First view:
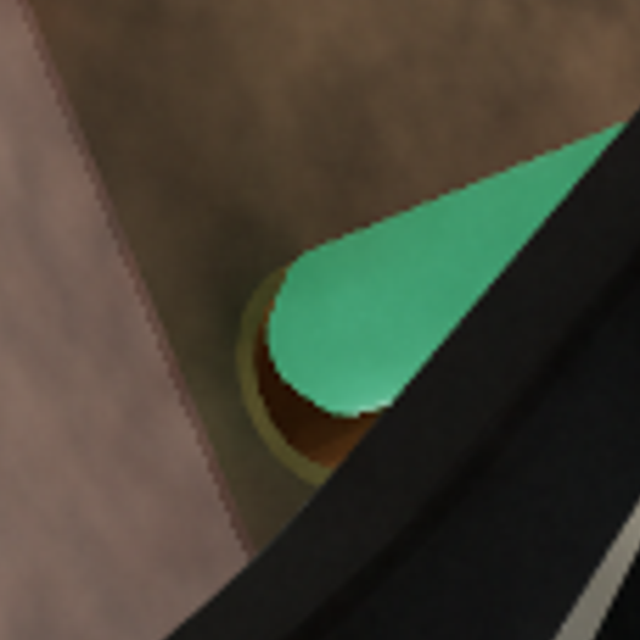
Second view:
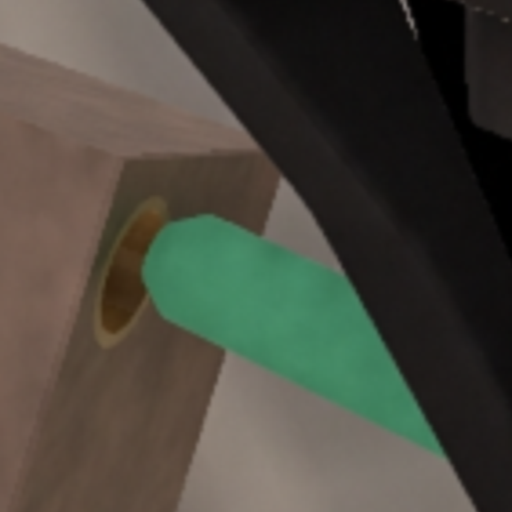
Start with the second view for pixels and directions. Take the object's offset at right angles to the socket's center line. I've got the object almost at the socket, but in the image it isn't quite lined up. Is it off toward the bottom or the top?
top
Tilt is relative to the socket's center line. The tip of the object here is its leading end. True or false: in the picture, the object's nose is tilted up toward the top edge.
True
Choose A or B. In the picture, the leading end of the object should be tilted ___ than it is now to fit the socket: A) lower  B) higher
A
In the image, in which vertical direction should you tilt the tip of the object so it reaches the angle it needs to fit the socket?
Down
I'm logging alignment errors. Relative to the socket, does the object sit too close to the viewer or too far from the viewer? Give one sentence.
It sits too far from the viewer.
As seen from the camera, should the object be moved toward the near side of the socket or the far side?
near
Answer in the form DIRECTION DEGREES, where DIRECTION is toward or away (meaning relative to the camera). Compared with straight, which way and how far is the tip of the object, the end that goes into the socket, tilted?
away 4.0
